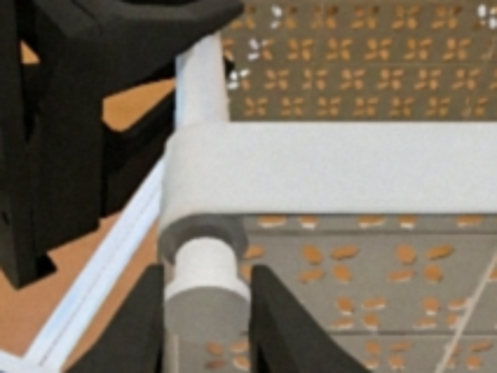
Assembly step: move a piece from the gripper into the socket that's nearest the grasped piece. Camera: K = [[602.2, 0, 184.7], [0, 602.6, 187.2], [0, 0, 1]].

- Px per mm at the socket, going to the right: 4.7
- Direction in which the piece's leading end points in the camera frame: [0.00, -0.65, 0.76]
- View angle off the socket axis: 47.1°
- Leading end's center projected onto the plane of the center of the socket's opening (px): [205, 254]

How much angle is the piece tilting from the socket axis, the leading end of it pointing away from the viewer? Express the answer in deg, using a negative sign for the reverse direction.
0.7
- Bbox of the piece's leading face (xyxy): [175, 235, 235, 276]

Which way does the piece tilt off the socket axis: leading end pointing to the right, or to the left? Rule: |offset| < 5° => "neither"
neither

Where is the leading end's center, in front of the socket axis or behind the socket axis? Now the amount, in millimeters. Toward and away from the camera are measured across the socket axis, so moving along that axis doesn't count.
2.2 mm behind

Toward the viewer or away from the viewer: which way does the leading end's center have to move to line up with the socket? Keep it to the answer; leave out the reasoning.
Toward

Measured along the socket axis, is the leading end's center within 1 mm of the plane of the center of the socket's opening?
Yes
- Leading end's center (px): [205, 256]
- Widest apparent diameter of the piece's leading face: 60 px
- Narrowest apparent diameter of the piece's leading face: 41 px
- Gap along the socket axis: 0.7 mm
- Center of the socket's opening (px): [204, 247]

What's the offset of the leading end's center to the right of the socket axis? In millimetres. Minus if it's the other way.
0.1
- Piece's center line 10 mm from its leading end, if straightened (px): [206, 293]
